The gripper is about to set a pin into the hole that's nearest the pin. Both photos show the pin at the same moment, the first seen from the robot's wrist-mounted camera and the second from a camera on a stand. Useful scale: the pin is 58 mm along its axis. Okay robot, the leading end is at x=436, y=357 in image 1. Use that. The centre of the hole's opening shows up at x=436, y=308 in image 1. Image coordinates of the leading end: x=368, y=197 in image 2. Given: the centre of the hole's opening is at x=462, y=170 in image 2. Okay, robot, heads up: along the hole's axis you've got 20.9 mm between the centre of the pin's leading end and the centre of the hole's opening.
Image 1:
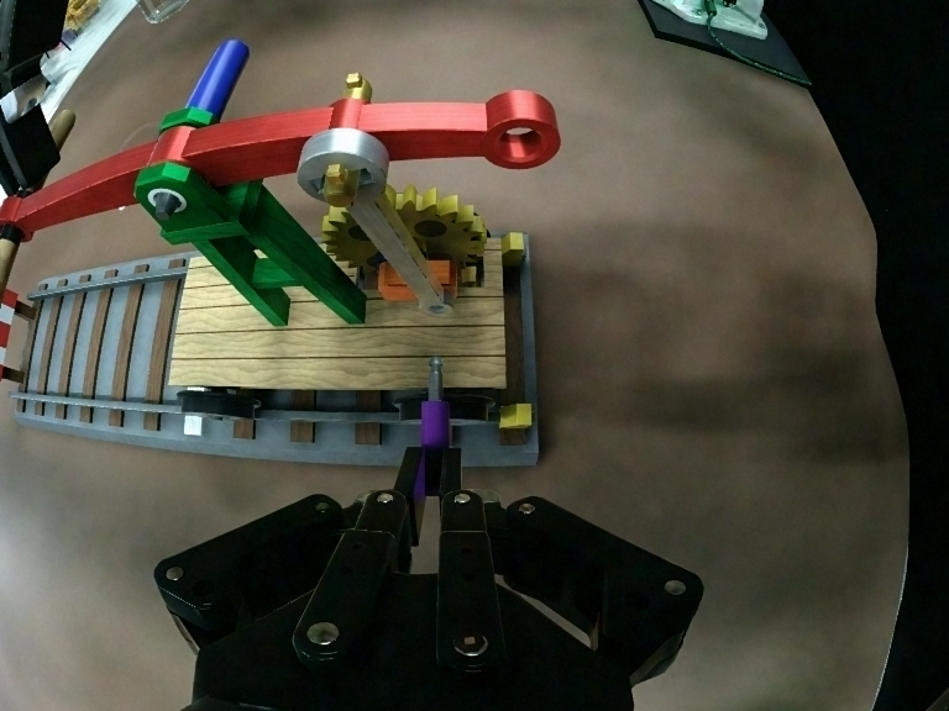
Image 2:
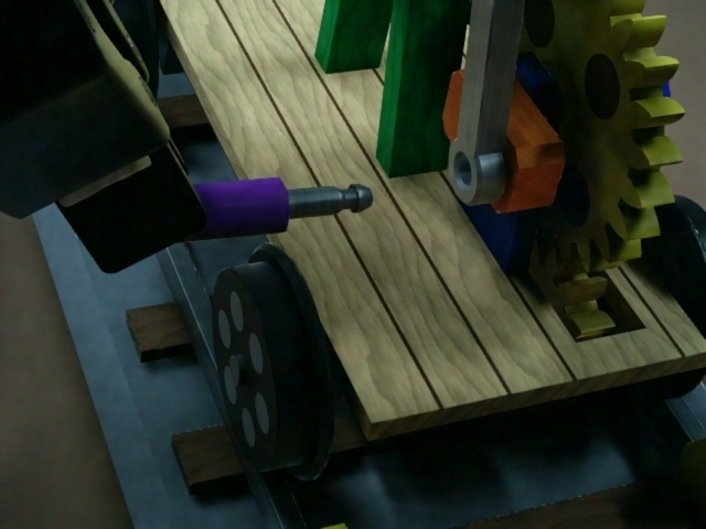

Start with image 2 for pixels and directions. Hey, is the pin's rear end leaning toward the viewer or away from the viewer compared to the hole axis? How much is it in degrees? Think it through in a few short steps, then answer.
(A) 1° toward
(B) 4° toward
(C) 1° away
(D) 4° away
If it were straight, the pin would be seen about 69° from end-on
It's seen about 65° from end-on
Its rear end leans 69 - 65 = 4° toward the viewer, so its leading end points away from the viewer
=> B
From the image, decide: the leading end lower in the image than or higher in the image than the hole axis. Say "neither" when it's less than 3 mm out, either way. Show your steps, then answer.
Leading end at x=368, y=197, hole at x=462, y=170
Gap along the axis ≈ 20.9 mm
Pushed straight in, it lands at x=459, y=181
Its miss has a component of 10.4 px toward the bottom of the picture
Scale that way ≈ 4.75 px/mm
Offset = 10.4 / 4.75 = 2.2 mm
=> neither
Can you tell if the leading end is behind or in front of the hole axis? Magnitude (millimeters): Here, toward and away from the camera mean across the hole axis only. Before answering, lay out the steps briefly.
Image 2: leading end at x=368, y=197, hole at x=462, y=170
Image 1: leading end at x=436, y=357, hole at x=436, y=308
Let g be the gap along the axis, d the offset away from image 2's camera, and s the offset downward in image 2
s ≈ 2.2 mm
In image 2 it looks 19.9 mm out along the axis: 0.91 g + 0.42 d = 19.9
In image 1 it looks 0.1 mm across the axis (right is positive): -0.67 d + 0.74 s = 0.1
Solving: g = 20.8 mm, d = 2.3 mm
=> 2.3 mm behind
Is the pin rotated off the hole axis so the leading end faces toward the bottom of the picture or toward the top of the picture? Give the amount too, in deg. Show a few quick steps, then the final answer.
Leading end at x=368, y=197
30 mm back along its center line: x=231, y=209
If it were straight, that would be at x=230, y=220
The difference has a component of 10.3 px toward the top of the picture
At about 5.04 px/mm, that's 10.3 / 5.04 = 2.0 mm
Its rear end leans asin(2.0 / 30) = 4° that way, so its leading end points toward the bottom of the picture
=> 4° down
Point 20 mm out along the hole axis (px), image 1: x=435, y=353
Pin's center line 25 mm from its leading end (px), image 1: x=435, y=415
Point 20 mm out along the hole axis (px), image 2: x=374, y=185
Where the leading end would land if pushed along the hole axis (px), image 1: x=436, y=310
